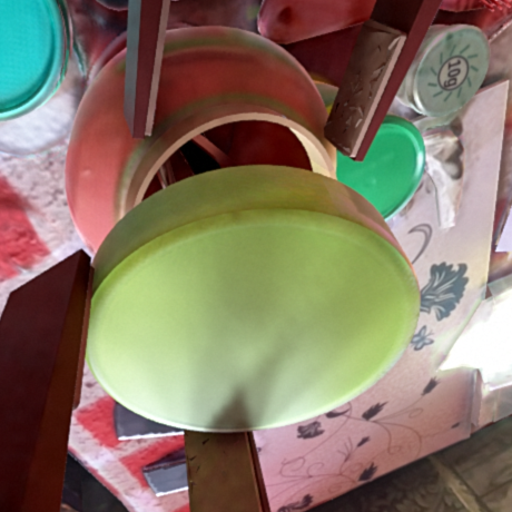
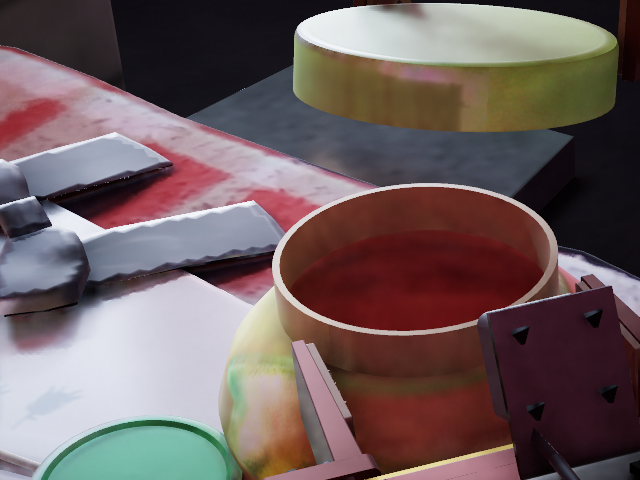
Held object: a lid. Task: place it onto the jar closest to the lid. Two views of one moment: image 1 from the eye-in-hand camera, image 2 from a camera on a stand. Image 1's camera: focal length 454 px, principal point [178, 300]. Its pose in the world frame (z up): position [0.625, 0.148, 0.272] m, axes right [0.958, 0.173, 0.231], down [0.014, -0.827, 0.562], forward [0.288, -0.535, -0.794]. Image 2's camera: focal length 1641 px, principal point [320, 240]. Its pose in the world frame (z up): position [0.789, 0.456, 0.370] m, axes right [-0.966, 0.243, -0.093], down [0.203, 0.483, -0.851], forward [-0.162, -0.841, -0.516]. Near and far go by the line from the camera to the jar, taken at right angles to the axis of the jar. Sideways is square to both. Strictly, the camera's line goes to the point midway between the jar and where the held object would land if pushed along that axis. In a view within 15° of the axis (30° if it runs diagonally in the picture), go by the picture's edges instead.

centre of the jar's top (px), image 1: [237, 227]
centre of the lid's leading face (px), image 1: [239, 304]
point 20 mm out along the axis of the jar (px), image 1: [258, 253]
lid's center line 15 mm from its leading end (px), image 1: [247, 346]
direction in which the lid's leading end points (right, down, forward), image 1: [-0.03, -0.70, 0.71]
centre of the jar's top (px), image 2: [413, 253]
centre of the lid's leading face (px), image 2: [453, 91]
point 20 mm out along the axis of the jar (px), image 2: [409, 190]
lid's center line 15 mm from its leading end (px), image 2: [455, 35]
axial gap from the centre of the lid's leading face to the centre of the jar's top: 44.7 mm
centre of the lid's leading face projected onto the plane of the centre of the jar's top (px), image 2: [461, 236]
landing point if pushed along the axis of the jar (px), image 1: [197, 233]
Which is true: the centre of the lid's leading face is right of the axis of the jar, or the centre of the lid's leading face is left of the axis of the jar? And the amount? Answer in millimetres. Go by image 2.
right, 13.3 mm
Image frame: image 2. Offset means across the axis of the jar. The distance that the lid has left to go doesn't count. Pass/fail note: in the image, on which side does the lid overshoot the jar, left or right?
Right
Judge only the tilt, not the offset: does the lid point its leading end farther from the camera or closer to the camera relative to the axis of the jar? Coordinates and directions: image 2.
closer
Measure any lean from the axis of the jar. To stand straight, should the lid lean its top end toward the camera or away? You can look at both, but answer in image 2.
toward
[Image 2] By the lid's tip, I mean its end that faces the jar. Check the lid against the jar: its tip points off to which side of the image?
Left
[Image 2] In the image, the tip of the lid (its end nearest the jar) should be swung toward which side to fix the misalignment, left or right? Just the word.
right
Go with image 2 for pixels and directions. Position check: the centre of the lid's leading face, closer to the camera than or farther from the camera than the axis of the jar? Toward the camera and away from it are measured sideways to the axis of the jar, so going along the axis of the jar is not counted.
farther
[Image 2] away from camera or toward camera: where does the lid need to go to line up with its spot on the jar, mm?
toward camera, 7.2 mm
